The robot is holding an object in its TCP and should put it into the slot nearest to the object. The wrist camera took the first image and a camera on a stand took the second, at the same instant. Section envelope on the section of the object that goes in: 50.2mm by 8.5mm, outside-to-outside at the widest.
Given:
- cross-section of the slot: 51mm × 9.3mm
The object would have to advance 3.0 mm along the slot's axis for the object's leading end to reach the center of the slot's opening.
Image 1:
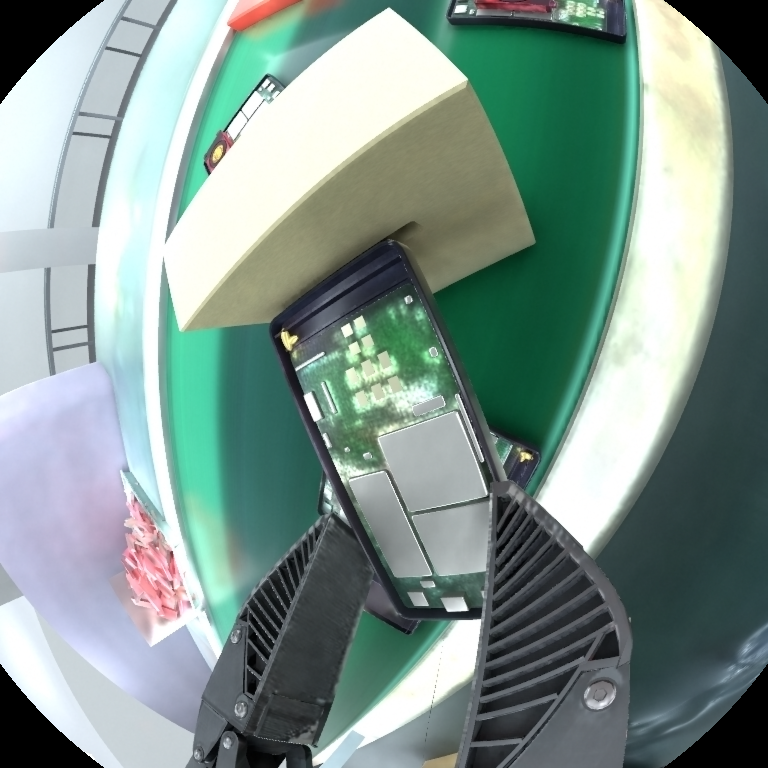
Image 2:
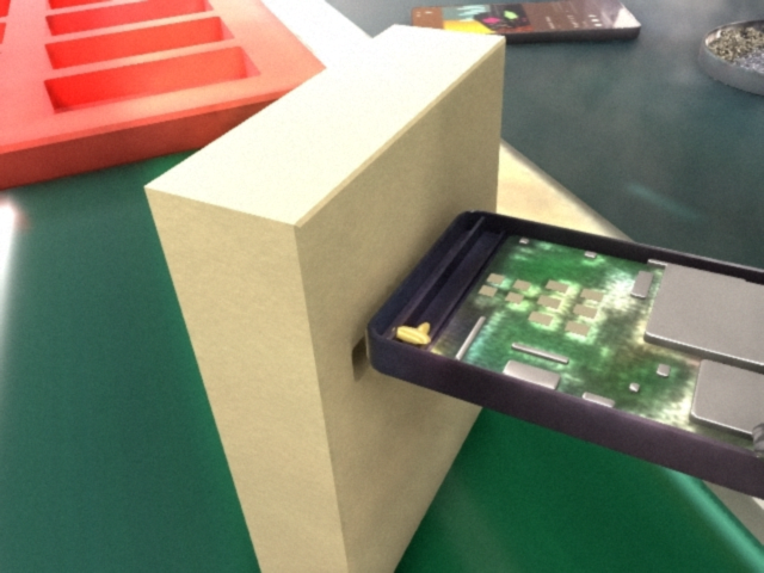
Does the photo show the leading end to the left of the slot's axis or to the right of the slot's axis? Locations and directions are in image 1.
left
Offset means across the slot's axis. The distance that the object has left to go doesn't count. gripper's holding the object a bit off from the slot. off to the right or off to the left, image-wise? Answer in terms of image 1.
to the left
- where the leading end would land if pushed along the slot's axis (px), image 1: (324, 274)
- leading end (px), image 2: (417, 278)
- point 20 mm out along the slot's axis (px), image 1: (374, 331)
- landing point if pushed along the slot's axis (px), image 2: (403, 274)
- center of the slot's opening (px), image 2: (412, 292)
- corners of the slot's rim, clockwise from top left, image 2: (458, 216), (458, 248), (354, 386), (351, 351)
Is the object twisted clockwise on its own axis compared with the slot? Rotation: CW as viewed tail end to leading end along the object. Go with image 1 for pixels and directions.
yes
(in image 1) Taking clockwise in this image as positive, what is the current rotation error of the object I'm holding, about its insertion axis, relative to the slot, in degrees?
+2°
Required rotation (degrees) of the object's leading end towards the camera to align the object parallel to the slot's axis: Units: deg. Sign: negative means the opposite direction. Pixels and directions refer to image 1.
0
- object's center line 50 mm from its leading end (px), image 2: (678, 346)
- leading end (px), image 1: (328, 283)
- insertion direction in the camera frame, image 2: [-0.88, -0.25, 0.40]
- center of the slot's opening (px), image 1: (348, 270)
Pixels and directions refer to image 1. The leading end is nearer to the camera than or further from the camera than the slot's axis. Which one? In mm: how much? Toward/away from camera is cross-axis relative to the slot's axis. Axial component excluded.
nearer, 4.2 mm
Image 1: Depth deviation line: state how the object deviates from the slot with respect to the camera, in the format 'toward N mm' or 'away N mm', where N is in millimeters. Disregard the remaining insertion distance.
toward 4.2 mm
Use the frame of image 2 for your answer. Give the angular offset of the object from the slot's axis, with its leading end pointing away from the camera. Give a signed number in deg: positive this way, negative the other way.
-1
